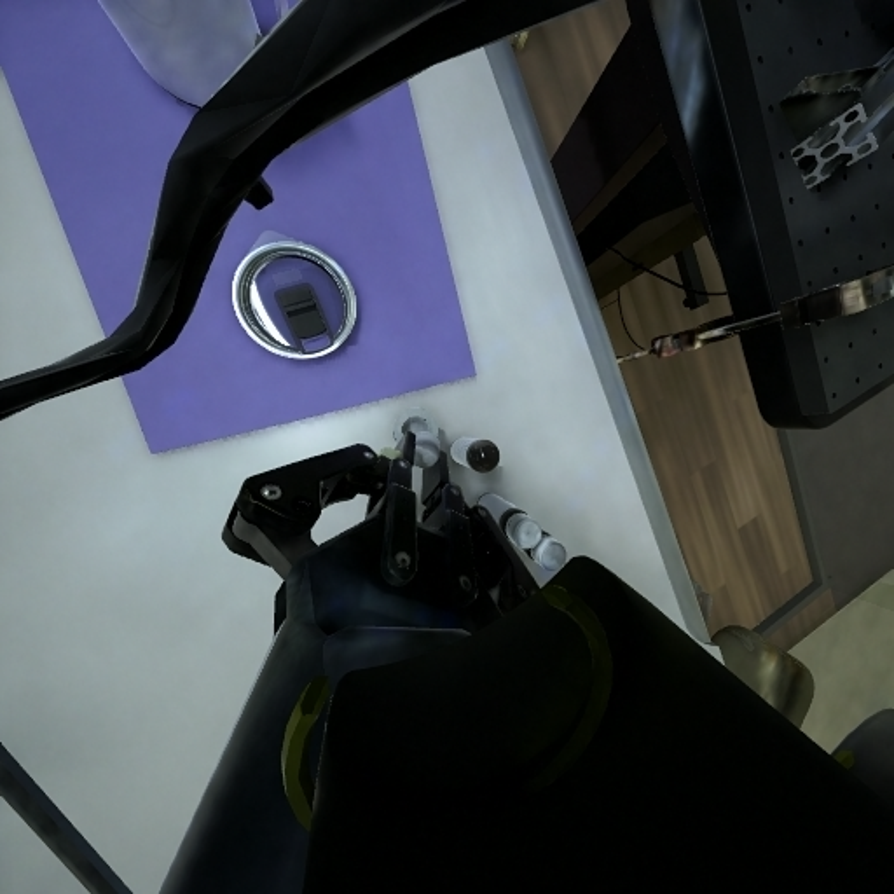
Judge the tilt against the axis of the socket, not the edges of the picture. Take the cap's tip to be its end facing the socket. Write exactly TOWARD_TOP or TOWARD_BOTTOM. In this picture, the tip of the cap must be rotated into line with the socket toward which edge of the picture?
TOWARD_BOTTOM
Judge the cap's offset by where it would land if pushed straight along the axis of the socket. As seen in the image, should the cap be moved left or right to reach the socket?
Left
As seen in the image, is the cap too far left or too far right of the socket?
Too far right
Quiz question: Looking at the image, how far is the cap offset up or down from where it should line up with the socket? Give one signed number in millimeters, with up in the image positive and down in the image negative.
-10.0 mm
